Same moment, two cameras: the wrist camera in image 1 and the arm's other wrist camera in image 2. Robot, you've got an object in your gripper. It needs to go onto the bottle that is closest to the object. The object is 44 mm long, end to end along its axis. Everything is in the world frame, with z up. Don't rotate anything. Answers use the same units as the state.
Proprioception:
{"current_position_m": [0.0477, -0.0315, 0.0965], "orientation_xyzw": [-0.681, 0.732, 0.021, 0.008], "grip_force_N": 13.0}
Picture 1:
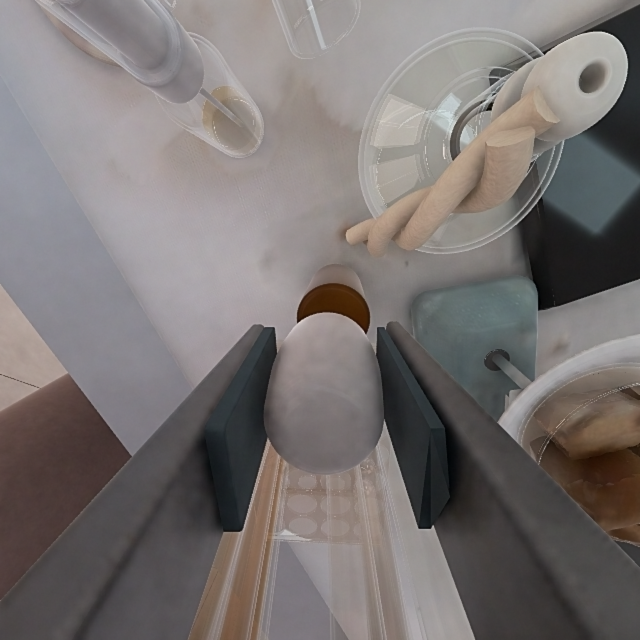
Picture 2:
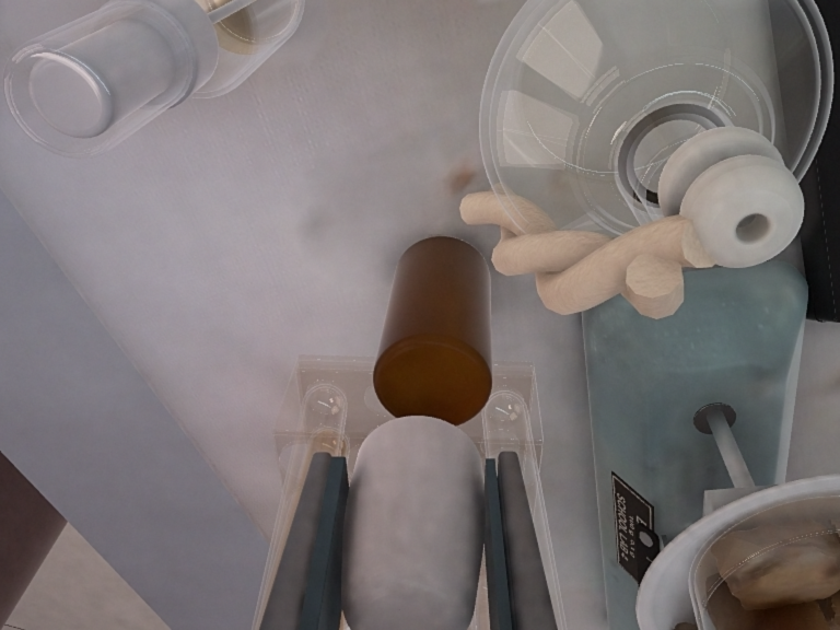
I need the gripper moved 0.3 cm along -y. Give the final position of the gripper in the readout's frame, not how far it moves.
[0.0477, -0.0345, 0.0965]

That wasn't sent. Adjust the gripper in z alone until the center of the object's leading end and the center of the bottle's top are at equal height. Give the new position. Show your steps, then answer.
Now at [0.0477, -0.0315, 0.0965]
Move by [0.0000, 0.0000, -0.0252]
x: 0.0477 + 0.0000 = 0.0477
y: -0.0315 + 0.0000 = -0.0315
z: 0.0965 - 0.0252 = 0.0713
Final answer: [0.0477, -0.0315, 0.0713]
